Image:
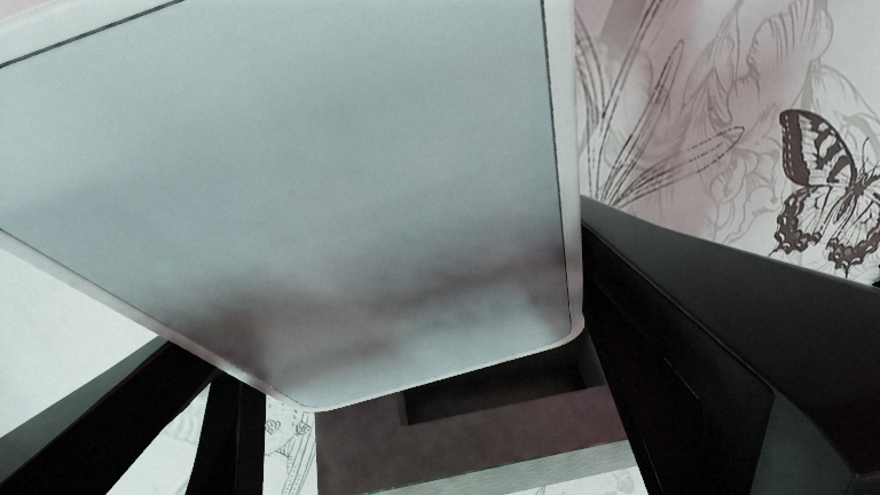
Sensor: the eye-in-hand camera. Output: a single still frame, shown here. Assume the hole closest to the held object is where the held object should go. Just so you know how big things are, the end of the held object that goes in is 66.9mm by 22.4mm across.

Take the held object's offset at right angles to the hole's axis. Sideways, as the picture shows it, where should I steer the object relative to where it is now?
Further right
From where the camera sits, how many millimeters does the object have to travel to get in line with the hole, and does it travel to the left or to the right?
18.0 mm, to the right
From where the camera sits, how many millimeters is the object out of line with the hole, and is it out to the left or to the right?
18.0 mm, to the left
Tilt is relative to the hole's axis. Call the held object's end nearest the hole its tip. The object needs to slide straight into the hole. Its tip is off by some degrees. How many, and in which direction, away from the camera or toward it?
5 degrees, away from the camera.
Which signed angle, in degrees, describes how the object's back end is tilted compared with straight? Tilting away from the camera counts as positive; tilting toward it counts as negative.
-5°
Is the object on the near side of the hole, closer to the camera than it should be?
Yes
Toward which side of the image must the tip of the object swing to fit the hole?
Left
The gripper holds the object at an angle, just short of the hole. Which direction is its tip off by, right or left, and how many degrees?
Right, 10 degrees
